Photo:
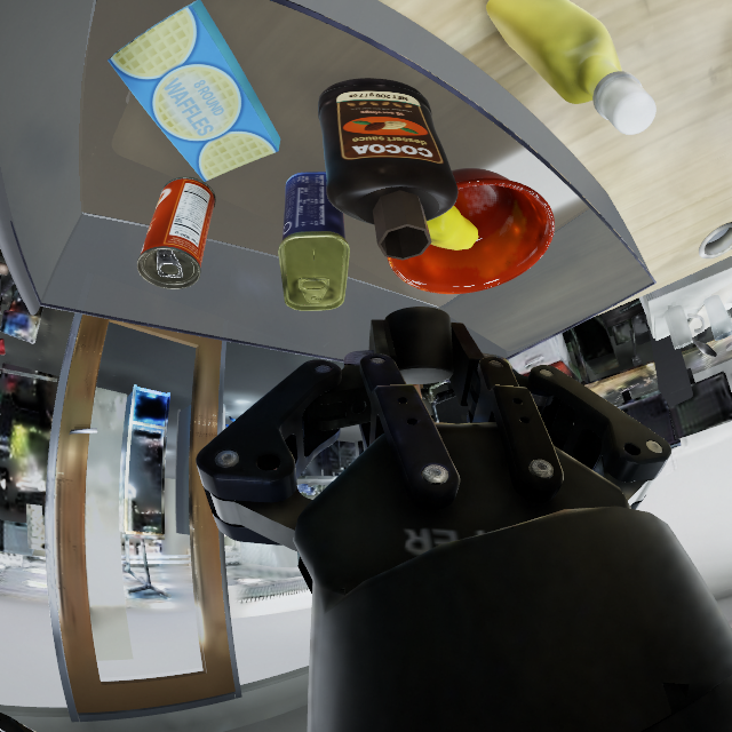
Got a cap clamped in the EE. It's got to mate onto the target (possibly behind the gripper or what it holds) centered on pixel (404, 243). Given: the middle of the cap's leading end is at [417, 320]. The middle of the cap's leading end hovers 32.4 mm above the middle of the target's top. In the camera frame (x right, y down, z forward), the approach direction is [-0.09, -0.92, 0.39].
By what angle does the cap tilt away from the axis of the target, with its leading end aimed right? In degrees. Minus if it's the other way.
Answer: 6.6
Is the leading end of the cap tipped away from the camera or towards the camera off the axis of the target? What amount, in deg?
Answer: towards, 5.1 degrees
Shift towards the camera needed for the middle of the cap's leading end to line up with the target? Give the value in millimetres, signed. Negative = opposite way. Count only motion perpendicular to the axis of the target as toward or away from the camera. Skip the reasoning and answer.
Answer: 16.0
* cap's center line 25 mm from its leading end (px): [419, 373]
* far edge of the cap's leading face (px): [419, 332]
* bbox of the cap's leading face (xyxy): [384, 306, 450, 332]
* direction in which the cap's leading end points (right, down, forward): [0.01, -0.96, 0.28]
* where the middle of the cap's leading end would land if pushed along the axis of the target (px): [407, 264]
